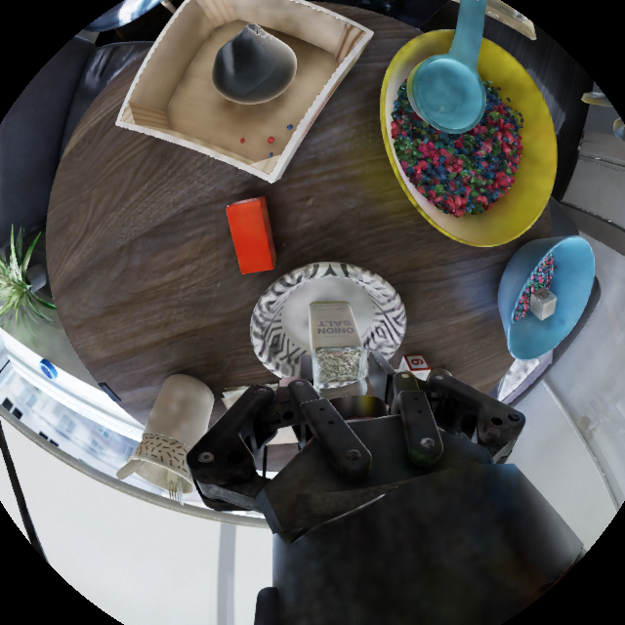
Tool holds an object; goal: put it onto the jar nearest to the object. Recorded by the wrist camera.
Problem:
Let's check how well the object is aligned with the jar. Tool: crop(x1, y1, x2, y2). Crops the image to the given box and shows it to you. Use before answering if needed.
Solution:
crop(220, 240, 430, 450)
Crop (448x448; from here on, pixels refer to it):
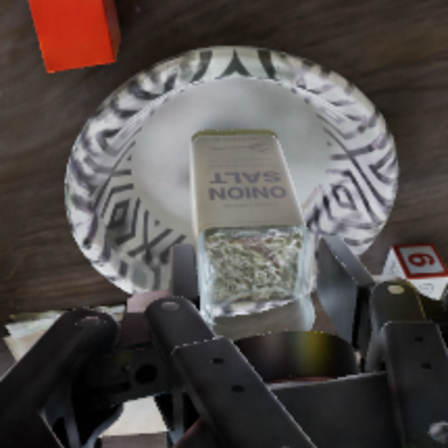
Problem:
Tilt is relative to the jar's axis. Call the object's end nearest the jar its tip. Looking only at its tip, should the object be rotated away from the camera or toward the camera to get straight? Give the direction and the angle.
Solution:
Away from the camera, 9.4°
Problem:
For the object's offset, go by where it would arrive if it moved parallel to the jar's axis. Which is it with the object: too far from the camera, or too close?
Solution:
Too close to the camera, 26 mm.
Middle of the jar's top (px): [261, 324]
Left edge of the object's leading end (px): [194, 379]
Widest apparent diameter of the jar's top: 111 px
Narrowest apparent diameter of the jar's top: 68 px
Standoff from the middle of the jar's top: 37 mm
